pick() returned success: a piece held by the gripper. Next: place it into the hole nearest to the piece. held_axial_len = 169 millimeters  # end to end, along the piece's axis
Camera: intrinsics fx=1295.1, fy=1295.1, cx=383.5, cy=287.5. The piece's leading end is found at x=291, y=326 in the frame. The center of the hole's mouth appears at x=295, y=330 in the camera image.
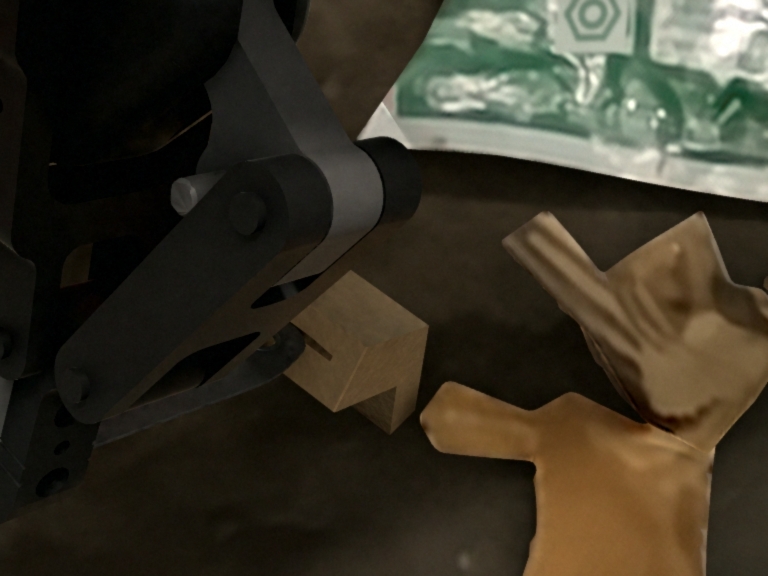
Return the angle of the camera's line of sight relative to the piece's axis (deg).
47.0
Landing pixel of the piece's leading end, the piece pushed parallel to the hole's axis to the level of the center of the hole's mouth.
x=299, y=323
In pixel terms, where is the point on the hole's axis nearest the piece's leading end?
x=288, y=332
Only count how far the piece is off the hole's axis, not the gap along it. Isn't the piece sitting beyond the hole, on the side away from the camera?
No
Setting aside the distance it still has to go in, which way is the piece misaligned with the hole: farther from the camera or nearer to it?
Nearer
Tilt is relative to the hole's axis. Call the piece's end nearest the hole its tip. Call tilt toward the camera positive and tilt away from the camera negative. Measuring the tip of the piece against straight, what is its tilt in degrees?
+12.2°
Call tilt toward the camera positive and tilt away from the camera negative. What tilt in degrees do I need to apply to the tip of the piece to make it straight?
-12.2°
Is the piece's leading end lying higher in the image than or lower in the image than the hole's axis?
Higher
